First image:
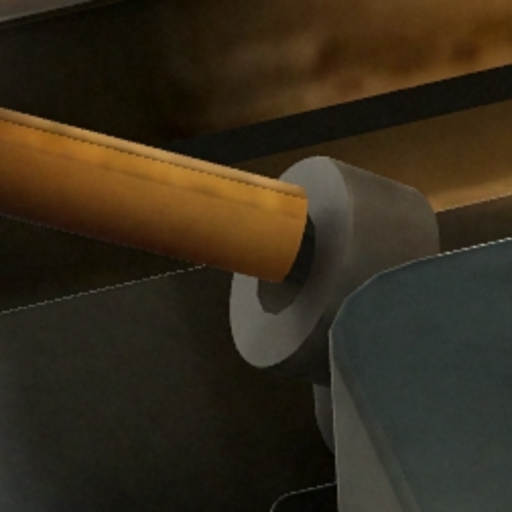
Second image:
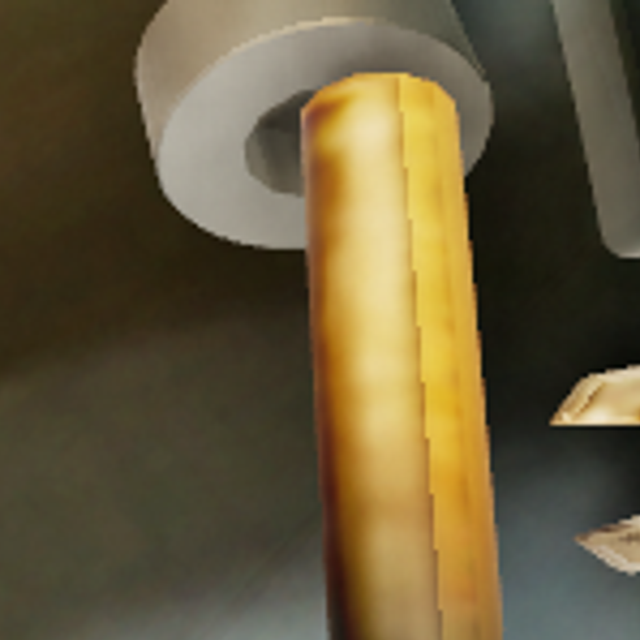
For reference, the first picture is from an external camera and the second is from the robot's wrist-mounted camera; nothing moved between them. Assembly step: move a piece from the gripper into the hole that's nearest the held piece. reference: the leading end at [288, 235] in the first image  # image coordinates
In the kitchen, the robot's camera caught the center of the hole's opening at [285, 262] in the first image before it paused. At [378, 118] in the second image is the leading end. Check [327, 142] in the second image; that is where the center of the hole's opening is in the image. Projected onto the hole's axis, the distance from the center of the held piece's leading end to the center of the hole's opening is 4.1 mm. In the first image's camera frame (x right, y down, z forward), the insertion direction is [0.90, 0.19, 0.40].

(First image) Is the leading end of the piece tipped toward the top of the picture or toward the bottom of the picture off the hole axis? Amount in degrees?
3° up
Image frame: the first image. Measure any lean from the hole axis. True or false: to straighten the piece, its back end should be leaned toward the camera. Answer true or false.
true
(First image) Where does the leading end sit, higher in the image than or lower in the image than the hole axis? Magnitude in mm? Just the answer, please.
3 mm higher
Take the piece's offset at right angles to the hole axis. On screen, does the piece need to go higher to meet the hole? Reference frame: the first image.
No
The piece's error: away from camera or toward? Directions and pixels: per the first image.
Toward the camera.
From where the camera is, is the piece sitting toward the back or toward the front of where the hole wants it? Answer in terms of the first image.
front
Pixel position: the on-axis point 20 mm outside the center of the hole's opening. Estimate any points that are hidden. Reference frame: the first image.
[156, 222]
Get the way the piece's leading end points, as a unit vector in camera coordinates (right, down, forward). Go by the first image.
[0.96, 0.20, 0.19]
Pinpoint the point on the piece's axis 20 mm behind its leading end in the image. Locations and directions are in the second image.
[391, 296]
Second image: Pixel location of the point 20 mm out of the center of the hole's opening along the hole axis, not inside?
[374, 289]
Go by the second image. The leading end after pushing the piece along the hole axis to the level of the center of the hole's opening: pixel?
[368, 91]
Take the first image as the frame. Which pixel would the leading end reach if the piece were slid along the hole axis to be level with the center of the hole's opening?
[314, 243]
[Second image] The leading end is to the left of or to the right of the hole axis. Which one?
right
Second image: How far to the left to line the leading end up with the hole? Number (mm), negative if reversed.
5
